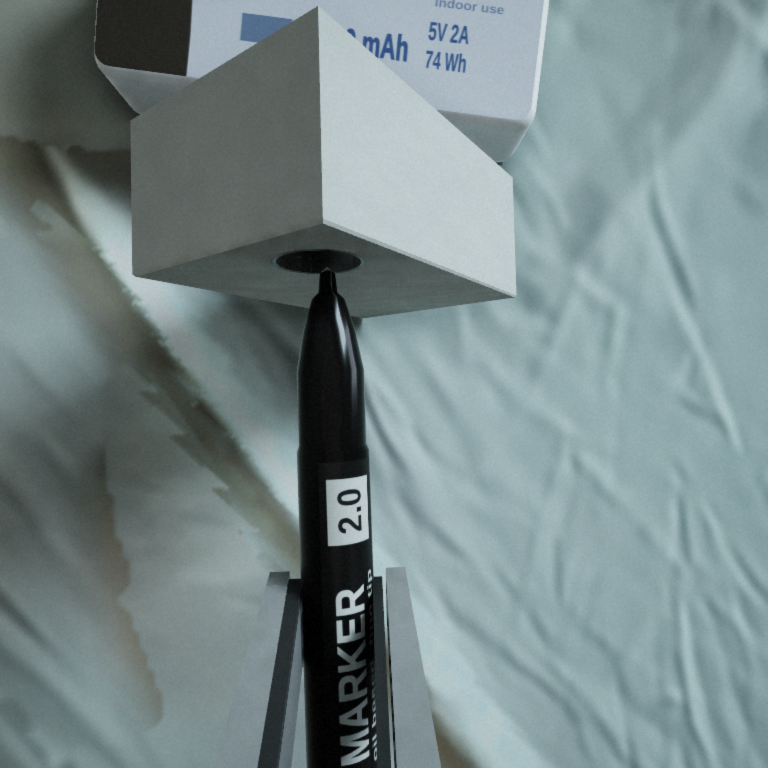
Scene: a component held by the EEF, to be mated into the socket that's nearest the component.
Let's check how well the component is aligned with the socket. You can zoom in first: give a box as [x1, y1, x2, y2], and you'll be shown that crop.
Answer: [180, 200, 520, 540]
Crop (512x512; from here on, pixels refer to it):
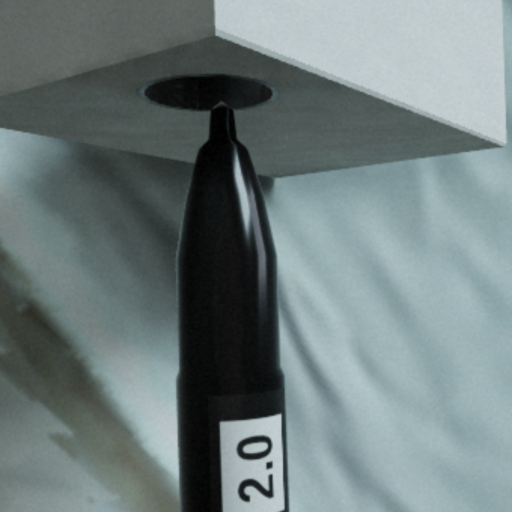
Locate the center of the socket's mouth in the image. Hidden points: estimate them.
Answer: (209, 94)
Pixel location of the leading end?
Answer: (221, 100)
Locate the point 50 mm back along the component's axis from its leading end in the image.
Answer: (233, 463)
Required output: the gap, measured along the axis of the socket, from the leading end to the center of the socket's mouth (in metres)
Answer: 0.0007 m
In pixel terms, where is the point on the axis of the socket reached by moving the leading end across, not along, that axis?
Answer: (209, 99)
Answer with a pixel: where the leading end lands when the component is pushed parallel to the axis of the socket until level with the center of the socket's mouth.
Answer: (221, 95)
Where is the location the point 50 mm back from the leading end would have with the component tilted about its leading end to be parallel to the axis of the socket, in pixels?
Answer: (229, 464)
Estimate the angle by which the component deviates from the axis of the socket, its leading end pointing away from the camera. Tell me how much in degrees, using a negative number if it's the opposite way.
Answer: 0
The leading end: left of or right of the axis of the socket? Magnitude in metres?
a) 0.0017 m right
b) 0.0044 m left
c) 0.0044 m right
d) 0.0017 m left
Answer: a
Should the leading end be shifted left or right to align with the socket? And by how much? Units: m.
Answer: Left, 0.0017 m
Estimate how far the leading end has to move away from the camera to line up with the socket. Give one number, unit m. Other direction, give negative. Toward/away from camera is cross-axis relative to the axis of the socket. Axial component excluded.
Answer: -0.0005
